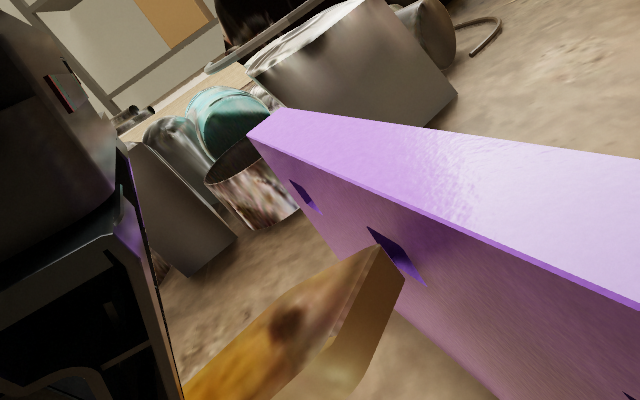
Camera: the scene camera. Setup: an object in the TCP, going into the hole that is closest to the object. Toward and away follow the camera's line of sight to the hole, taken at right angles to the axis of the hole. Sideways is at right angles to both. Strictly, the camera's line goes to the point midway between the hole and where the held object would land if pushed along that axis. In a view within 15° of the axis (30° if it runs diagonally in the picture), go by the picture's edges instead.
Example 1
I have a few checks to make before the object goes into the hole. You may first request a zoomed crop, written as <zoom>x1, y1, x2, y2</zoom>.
<zoom>230, 120, 510, 400</zoom>
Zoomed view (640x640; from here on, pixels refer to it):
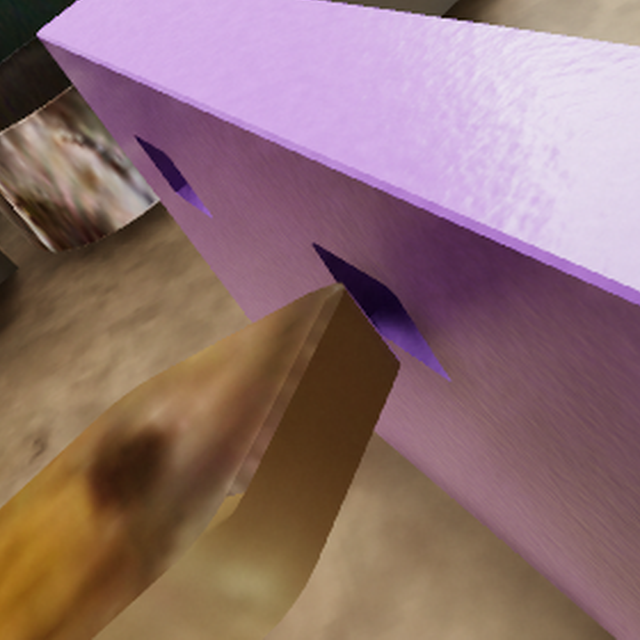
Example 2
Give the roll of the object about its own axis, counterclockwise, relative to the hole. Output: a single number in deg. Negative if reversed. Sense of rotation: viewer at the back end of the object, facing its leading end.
1
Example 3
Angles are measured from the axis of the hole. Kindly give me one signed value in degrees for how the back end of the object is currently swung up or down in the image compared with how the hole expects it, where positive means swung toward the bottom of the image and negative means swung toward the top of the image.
+2°
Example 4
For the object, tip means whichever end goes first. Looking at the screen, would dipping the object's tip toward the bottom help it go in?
Yes
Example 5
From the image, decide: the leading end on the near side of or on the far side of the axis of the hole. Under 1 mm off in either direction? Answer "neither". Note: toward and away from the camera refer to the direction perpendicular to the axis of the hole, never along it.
Near side
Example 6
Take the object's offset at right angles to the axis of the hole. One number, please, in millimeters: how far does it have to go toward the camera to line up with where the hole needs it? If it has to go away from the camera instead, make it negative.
-5 mm
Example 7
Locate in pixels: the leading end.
(369, 319)
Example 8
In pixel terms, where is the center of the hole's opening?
(376, 307)
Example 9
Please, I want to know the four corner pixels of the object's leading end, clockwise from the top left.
(331, 274), (348, 284), (407, 363), (389, 352)
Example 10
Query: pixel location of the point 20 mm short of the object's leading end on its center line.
(241, 443)
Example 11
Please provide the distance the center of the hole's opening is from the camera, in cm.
11.6 cm
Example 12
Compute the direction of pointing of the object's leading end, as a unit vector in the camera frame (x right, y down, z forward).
[0.73, -0.66, 0.15]
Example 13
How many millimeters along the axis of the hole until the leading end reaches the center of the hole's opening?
3 mm
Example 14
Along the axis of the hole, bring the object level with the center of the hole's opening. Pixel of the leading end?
(386, 304)
